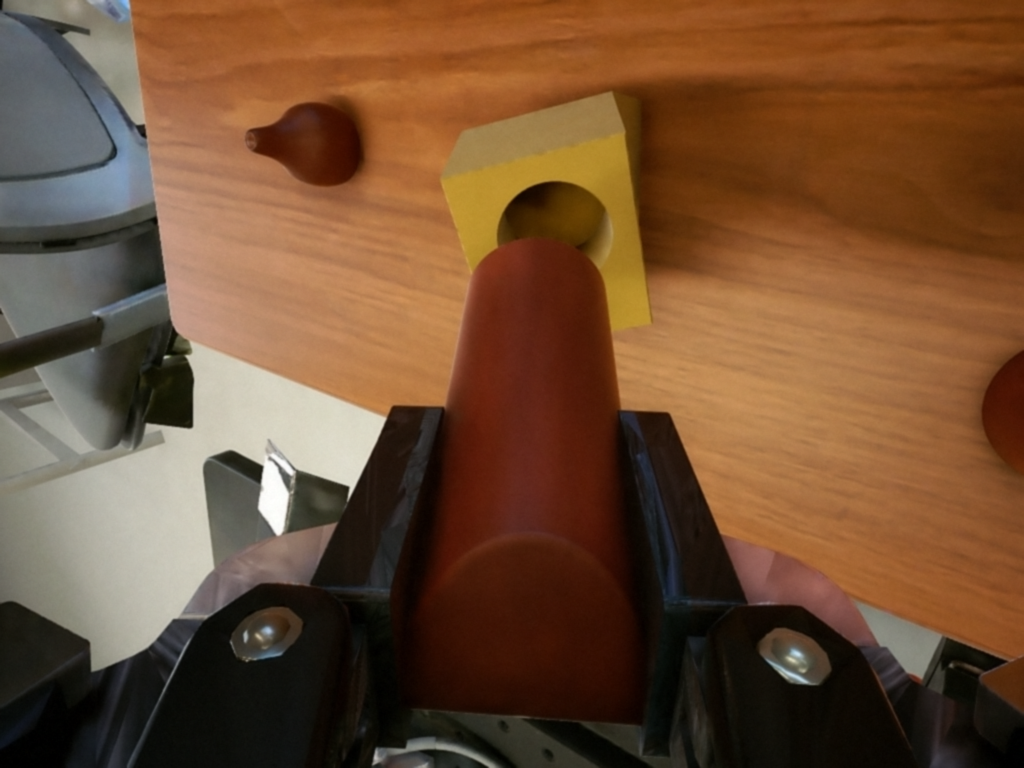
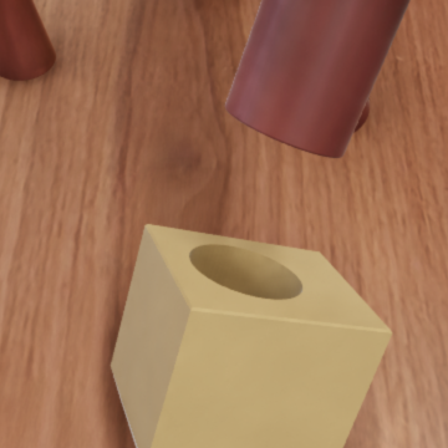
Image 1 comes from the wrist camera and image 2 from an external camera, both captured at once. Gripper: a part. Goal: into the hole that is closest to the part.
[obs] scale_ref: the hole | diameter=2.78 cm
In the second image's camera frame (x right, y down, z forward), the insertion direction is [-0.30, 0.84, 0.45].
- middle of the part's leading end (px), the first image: (536, 300)
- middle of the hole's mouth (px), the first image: (554, 238)
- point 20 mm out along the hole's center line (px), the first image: (554, 277)
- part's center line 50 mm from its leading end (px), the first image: (529, 510)
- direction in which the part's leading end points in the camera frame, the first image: [0.05, -0.66, 0.75]
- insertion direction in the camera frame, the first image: [0.06, -0.60, 0.80]
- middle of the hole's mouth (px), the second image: (246, 270)
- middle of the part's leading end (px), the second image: (284, 131)
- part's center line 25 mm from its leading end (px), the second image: (331, 10)
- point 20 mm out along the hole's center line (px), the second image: (272, 190)
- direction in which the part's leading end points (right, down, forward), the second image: [-0.37, 0.83, 0.42]
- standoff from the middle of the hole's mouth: 34 mm
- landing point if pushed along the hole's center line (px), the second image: (239, 274)
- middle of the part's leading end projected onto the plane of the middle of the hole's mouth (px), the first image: (539, 230)

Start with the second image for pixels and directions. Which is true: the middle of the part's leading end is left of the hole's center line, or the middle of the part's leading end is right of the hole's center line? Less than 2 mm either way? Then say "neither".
neither

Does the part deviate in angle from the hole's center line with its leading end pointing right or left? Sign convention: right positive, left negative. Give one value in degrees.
-4

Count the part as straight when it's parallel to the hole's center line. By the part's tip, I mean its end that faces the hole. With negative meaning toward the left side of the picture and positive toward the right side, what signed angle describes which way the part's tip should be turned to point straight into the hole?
+4°

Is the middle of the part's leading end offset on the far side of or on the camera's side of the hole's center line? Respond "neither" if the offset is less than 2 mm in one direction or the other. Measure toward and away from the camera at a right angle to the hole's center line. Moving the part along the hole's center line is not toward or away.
camera's side

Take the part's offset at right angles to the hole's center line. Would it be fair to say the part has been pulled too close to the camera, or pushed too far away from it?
pulled

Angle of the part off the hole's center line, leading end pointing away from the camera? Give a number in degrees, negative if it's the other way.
-1

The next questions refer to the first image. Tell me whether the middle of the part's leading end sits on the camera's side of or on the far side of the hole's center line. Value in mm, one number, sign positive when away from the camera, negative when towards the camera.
-2

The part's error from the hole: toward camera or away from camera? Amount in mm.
Toward camera, 2 mm.
